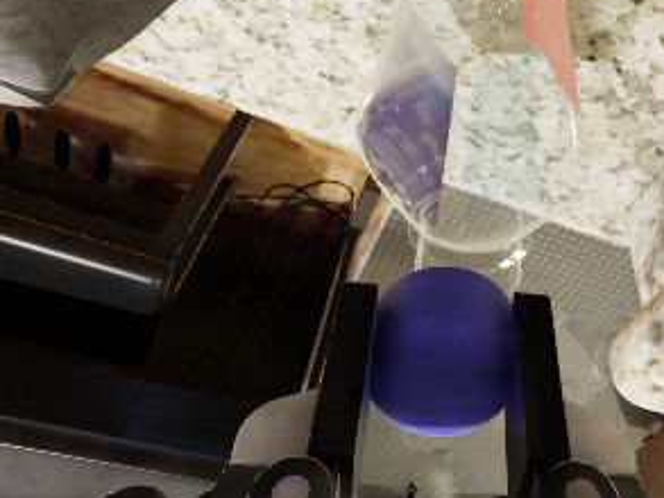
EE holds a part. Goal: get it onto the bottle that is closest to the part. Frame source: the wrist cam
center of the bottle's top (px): (467, 275)
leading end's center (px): (445, 323)
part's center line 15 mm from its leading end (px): (442, 371)
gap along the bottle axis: 12 mm
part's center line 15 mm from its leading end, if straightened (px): (439, 383)
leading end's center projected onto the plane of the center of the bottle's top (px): (449, 280)
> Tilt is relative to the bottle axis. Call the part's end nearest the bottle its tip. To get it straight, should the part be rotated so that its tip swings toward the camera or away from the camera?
Toward the camera
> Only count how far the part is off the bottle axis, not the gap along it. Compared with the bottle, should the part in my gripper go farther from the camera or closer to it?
It should go closer to the camera.
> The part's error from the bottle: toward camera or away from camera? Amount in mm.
Away from camera, 2 mm.
